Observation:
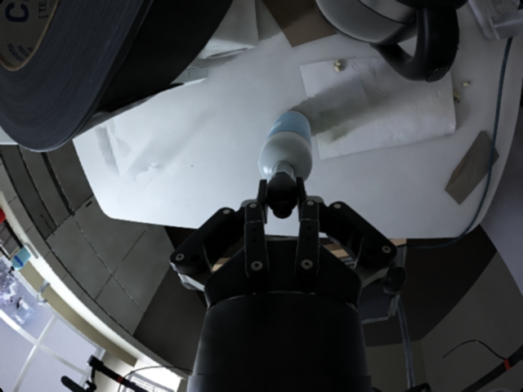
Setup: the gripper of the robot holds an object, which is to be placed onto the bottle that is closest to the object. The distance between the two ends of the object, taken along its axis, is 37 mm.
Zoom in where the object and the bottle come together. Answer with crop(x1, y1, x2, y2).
crop(220, 150, 320, 250)
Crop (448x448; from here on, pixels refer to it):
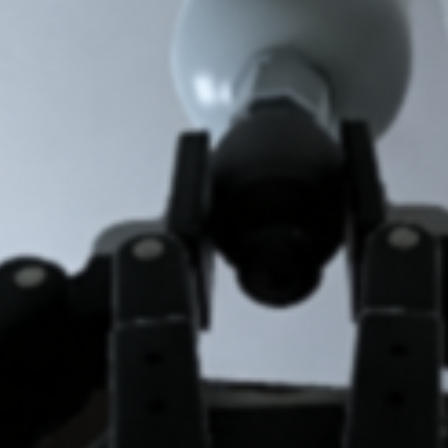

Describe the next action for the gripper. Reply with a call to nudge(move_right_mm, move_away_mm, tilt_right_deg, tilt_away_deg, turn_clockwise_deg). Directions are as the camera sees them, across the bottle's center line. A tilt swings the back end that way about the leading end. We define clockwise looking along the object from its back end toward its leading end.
nudge(-1.3, 4.9, -6, 0, 0)
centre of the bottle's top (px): (277, 132)
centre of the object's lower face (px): (276, 168)
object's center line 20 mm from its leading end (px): (278, 225)
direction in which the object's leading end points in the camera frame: [0.06, -0.56, 0.83]
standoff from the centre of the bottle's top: 23 mm
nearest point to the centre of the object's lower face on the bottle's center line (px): (266, 186)
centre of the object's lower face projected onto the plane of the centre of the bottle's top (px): (286, 114)
